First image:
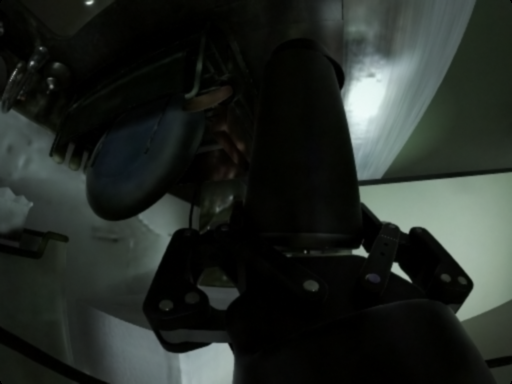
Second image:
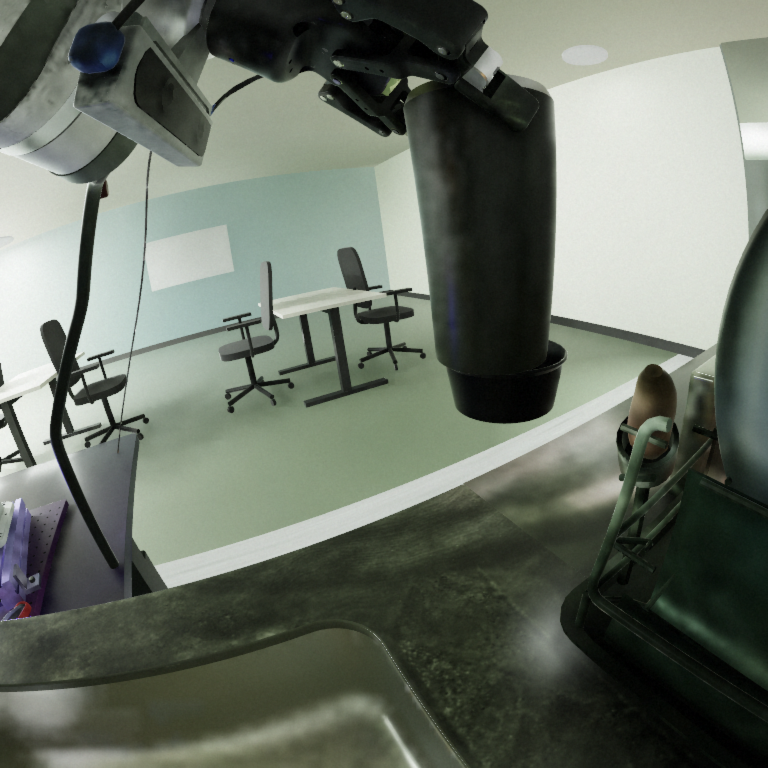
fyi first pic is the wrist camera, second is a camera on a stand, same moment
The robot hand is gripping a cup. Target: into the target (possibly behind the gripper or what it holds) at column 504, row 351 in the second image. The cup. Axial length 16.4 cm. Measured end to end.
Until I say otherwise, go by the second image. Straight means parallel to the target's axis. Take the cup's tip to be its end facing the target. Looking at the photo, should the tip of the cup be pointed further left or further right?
It should be pointed further right.
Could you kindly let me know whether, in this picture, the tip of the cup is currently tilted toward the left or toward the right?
The tip is tilted toward the left.
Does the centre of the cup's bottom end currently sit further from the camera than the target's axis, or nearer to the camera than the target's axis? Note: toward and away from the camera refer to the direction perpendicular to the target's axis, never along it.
Nearer
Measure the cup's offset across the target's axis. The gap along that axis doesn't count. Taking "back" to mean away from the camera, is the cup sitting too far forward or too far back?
too far forward
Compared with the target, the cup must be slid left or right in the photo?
Right
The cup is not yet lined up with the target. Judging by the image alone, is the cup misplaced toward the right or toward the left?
Toward the left
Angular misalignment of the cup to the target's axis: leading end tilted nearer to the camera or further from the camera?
Further
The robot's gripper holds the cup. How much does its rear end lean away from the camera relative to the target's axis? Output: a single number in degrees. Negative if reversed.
-3
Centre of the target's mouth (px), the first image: [304, 83]
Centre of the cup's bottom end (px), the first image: [298, 76]
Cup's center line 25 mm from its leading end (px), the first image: [300, 94]
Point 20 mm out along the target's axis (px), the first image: [306, 97]
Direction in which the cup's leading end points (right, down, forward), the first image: [0.06, -0.96, 0.29]
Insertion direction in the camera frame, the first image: [-0.01, -0.95, 0.30]
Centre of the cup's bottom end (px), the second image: [491, 353]
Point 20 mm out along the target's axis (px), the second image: [502, 322]
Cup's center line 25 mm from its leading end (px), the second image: [490, 314]
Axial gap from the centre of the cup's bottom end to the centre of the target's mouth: 3 mm
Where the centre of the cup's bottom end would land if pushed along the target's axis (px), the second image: [491, 358]
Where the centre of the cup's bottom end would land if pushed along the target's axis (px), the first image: [298, 74]
